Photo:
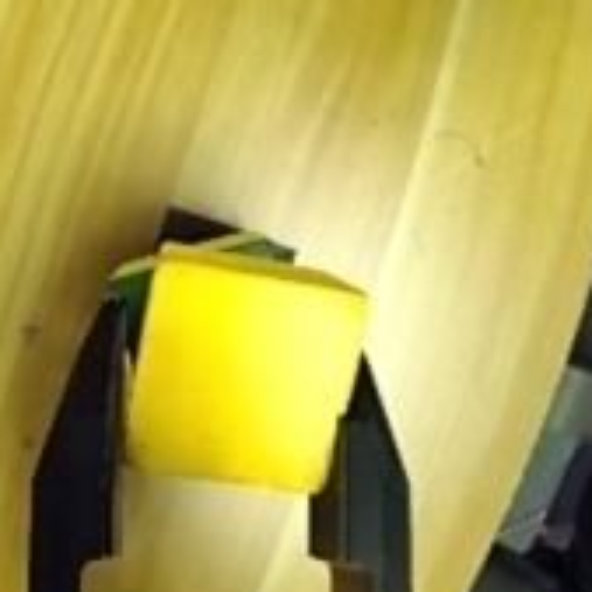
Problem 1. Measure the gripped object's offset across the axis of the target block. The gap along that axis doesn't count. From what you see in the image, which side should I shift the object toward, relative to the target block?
The left

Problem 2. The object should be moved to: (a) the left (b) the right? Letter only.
a

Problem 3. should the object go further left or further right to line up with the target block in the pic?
further left

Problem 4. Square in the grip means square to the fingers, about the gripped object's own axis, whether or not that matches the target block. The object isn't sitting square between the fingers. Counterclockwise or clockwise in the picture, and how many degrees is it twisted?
Clockwise, 7°

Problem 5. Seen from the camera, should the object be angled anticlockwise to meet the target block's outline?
Yes

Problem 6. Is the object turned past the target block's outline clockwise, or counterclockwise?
clockwise
